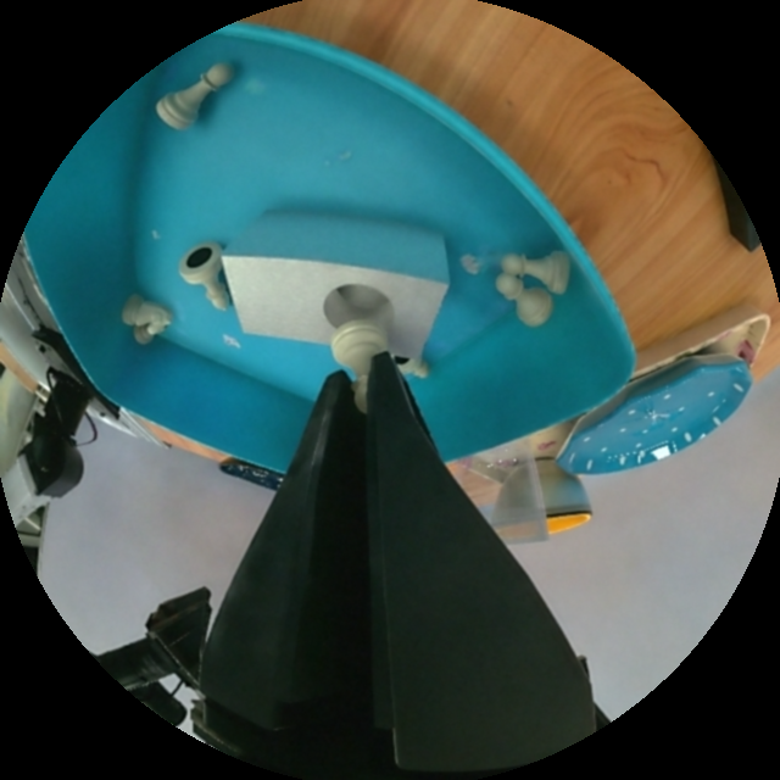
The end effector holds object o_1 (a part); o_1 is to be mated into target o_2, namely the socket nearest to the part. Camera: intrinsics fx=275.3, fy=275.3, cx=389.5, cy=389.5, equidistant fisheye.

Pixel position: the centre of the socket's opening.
(358, 312)

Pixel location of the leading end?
(358, 338)

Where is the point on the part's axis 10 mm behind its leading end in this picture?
(364, 365)

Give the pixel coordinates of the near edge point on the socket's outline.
(364, 284)

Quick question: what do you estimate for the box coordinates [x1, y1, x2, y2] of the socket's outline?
[323, 283, 394, 337]

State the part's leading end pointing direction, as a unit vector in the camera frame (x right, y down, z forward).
[-0.22, -0.84, 0.50]

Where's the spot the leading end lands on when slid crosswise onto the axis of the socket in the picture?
(355, 325)

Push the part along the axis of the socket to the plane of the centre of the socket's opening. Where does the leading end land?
(361, 325)

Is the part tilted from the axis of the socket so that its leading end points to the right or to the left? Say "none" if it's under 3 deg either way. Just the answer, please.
left

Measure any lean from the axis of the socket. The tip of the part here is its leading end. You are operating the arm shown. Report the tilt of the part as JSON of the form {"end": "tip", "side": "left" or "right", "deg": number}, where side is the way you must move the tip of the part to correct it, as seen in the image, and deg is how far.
{"end": "tip", "side": "right", "deg": 18}

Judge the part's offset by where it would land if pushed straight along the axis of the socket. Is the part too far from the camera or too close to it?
Too far from the camera, by 5 mm.

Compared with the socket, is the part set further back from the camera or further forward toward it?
Further back
